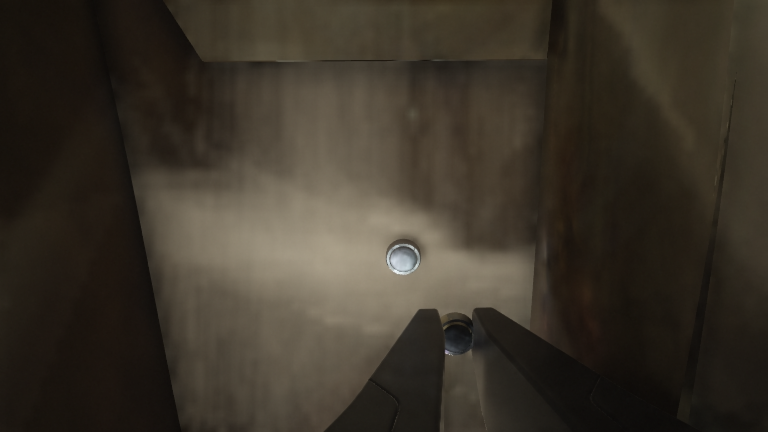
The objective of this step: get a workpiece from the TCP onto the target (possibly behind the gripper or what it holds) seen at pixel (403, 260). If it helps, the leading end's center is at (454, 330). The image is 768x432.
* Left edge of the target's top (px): (385, 262)
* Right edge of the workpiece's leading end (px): (474, 328)
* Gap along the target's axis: 20.5 mm
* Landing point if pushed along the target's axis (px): (446, 286)
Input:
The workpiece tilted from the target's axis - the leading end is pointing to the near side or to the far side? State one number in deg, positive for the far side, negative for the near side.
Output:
+4
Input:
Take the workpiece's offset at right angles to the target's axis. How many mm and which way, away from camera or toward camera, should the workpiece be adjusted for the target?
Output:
8.2 mm toward the camera.
